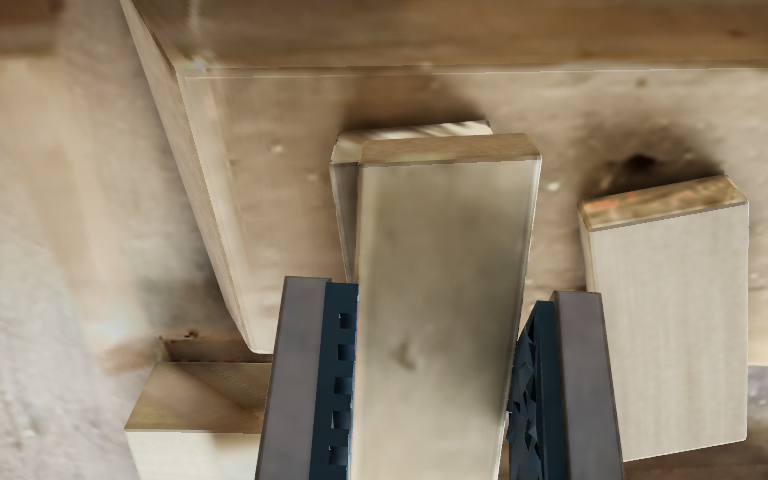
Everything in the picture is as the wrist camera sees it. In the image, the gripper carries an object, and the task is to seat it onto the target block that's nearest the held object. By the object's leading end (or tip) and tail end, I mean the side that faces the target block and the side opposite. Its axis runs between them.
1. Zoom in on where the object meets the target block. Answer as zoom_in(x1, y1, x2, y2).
zoom_in(180, 30, 630, 480)
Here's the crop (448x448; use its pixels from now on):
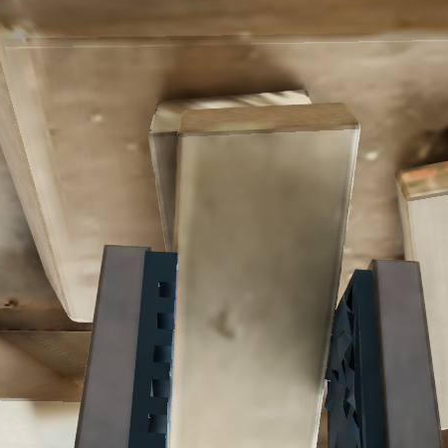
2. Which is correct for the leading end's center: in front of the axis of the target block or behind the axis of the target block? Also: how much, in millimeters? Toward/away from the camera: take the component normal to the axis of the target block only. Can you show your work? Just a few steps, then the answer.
Leading end at x=249, y=271, target block at x=245, y=258
Gap along the axis ≈ 3.5 mm
Pushed straight on, it lands at x=248, y=259
Its miss has a component of 0.7 px away from the viewer
Scale that way ≈ 5.63 px/mm
Offset = 0.7 / 5.63 = 0.1 mm
Answer: 0.1 mm behind
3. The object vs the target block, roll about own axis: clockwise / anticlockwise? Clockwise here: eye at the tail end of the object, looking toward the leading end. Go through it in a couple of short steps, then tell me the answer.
Across its leading end, its midline runs from x=173, y=266 to x=324, y=276
Matched to the target block, that would run from x=174, y=278 to x=325, y=264
So it's rolled about 10° clockwise
Answer: clockwise
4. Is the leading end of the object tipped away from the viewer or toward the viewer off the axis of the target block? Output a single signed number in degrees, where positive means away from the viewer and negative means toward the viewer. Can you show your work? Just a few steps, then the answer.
Leading end at x=249, y=271
10 mm back along its center line: x=251, y=301
If it were straight, that would be at x=250, y=308
The difference has a component of 6.3 px toward the viewer
At about 6.07 px/mm, that's 6.3 / 6.07 = 1.0 mm
Its tail end leans asin(1.0 / 10) = 6° that way, so its leading end points away from the viewer
Answer: 6
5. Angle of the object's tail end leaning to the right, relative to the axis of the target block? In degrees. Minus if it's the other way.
1
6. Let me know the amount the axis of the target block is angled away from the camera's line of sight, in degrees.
30
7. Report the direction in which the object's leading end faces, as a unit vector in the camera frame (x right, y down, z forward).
[0.02, -0.35, 0.94]
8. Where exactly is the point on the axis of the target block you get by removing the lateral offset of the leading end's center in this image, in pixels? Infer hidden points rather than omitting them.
x=245, y=270
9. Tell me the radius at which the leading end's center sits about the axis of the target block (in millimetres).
0.6
